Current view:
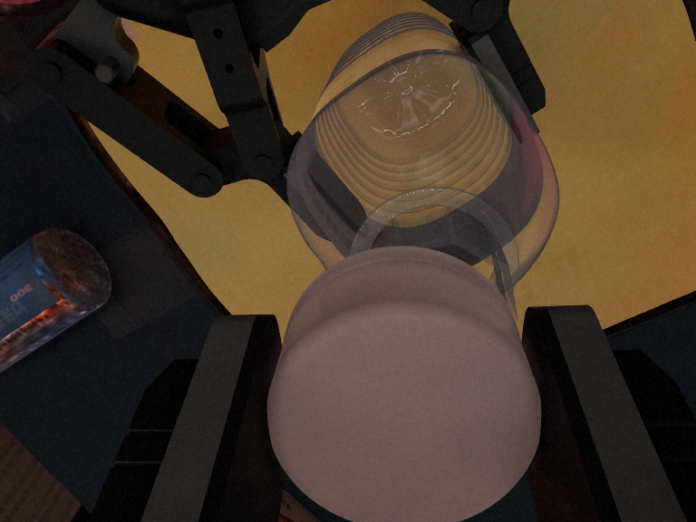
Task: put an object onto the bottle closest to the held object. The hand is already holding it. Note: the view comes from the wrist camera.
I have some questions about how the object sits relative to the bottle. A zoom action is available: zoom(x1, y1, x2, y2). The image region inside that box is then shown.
zoom(210, 102, 630, 522)
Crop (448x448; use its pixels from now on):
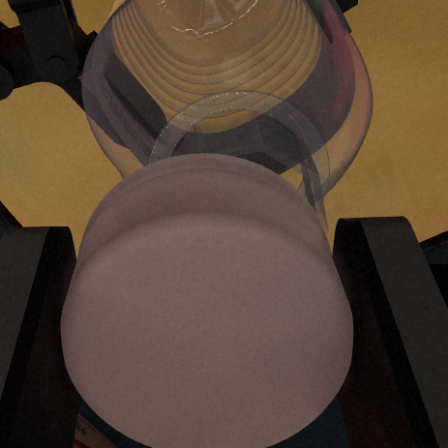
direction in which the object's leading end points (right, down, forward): [0.06, -0.39, 0.92]
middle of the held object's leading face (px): [202, 267]
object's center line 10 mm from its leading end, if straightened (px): [204, 314]
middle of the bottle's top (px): [244, 220]
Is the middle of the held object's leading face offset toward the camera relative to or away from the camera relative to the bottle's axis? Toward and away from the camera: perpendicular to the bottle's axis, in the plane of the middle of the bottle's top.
toward
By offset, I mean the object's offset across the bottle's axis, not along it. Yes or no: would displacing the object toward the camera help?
No
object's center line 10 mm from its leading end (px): [204, 312]
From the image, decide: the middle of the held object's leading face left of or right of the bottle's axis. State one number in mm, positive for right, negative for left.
-6
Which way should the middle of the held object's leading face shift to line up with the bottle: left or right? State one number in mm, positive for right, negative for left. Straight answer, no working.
6
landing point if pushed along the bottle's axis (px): [201, 201]
